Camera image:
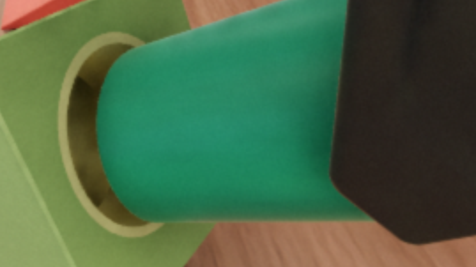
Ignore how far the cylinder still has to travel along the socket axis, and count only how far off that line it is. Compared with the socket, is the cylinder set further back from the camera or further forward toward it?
Further back
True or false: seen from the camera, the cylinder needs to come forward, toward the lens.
True
